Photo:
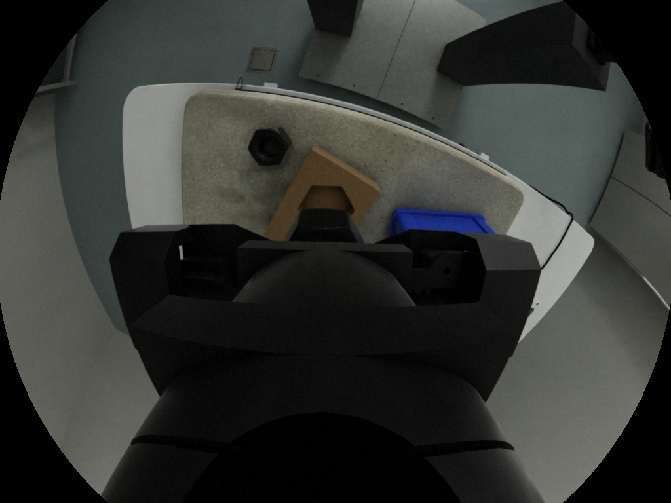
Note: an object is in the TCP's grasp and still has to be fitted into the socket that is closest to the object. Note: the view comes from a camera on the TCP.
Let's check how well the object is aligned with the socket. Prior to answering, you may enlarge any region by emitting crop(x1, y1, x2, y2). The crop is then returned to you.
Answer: crop(230, 120, 400, 290)
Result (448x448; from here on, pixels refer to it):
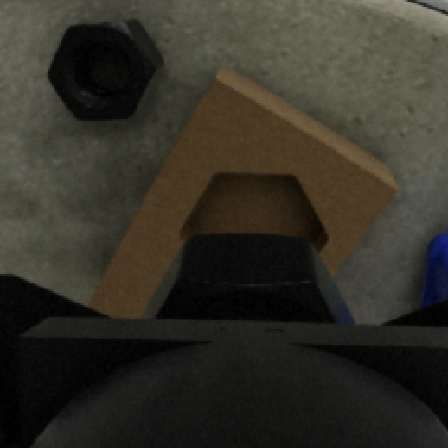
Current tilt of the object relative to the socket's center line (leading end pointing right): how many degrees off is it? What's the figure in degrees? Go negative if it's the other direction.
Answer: -1
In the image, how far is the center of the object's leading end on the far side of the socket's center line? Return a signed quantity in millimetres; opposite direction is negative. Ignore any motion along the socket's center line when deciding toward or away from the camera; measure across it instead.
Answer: -15.6
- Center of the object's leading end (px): (247, 316)
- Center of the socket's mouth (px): (253, 235)
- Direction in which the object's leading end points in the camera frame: [-0.02, -0.58, 0.82]
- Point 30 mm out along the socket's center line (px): (250, 266)
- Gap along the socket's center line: 92.9 mm
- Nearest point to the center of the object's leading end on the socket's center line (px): (240, 360)
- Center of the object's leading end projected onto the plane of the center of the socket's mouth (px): (258, 202)
